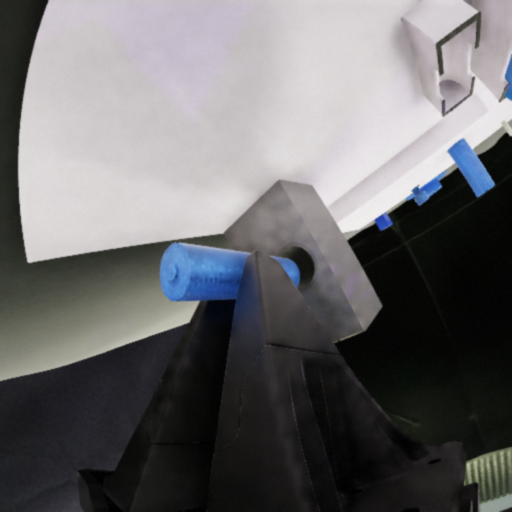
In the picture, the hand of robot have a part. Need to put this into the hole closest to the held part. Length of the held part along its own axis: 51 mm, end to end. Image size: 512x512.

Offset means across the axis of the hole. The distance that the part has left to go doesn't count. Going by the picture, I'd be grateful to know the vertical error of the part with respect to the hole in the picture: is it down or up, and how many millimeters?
Down, 2 mm
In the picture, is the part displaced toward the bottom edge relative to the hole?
Yes
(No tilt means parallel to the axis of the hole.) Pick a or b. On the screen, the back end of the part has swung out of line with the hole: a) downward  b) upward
b
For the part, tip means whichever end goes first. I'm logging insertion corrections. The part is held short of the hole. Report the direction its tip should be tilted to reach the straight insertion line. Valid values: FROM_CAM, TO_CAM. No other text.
TO_CAM
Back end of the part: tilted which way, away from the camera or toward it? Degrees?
Toward the camera, 5.0°
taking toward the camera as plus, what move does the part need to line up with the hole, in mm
+4 mm
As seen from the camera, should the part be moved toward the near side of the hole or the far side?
near
